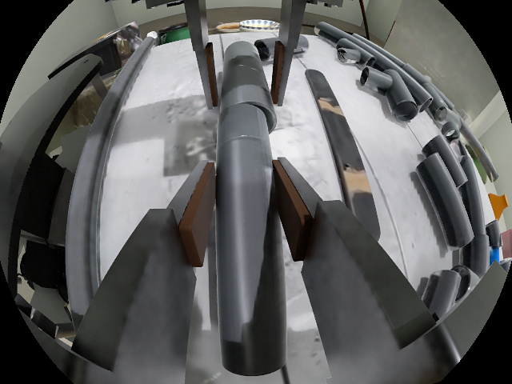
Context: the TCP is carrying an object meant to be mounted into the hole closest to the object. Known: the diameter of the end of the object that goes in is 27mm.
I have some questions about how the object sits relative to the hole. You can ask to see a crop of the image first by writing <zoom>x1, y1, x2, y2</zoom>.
<zoom>110, 80, 410, 380</zoom>
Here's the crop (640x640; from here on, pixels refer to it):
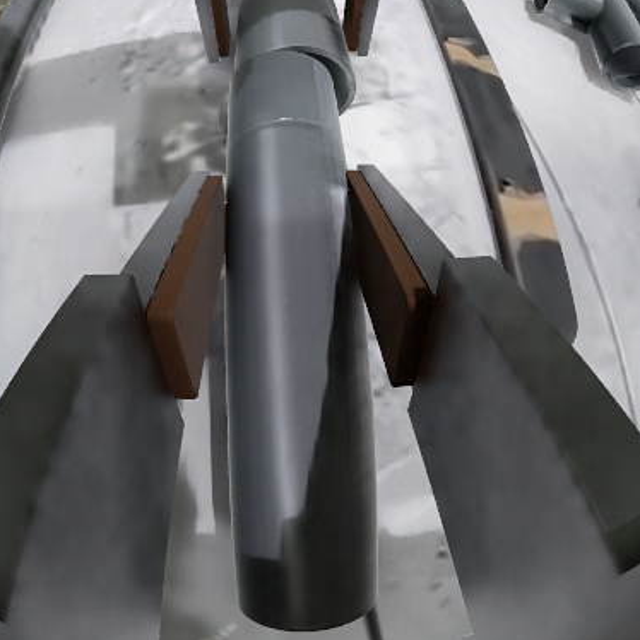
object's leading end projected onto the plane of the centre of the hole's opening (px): (281, 85)

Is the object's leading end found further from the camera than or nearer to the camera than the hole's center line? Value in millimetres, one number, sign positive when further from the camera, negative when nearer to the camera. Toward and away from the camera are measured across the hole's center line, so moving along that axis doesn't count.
-3.2

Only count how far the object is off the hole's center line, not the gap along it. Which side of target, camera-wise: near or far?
Near.
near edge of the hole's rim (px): (292, 50)
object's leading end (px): (281, 88)

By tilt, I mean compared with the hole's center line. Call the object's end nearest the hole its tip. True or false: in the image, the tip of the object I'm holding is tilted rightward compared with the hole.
True

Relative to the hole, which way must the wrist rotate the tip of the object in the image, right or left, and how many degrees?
Left, 2 degrees
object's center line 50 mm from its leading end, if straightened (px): (295, 273)

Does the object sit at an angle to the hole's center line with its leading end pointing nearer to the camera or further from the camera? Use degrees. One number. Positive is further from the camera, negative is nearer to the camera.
-1
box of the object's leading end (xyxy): [229, 50, 332, 121]
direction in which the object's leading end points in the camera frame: [-0.06, -0.92, 0.38]
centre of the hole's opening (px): (295, 92)

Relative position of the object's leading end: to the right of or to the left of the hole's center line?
left

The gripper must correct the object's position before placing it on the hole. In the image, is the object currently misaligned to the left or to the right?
To the left
